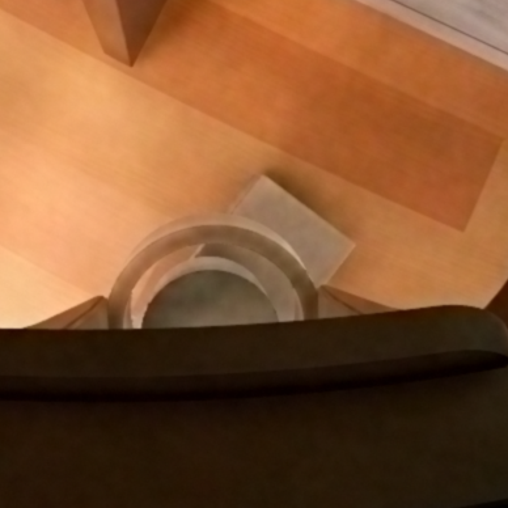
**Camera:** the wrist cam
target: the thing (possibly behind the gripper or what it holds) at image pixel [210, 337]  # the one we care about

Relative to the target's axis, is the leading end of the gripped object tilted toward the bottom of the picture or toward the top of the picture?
up
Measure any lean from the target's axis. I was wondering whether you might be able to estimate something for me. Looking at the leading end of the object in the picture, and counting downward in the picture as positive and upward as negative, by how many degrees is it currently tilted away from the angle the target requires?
-5.8°
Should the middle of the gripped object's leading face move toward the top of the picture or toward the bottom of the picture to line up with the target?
down
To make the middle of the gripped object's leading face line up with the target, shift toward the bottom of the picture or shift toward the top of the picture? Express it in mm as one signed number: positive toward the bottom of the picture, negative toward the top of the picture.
6.8
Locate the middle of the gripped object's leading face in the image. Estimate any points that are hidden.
(212, 308)
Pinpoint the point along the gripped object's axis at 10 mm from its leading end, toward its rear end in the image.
(213, 321)
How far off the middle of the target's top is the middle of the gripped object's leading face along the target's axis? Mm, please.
Unclear when looking along the axis: roughly 0 to 6 mm. A look from the side would help.
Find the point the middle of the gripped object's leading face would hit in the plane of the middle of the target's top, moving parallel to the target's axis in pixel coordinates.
(212, 305)
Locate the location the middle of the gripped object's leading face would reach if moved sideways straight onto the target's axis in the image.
(210, 340)
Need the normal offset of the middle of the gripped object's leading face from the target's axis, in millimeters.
6.8
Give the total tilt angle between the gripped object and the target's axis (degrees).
5.8
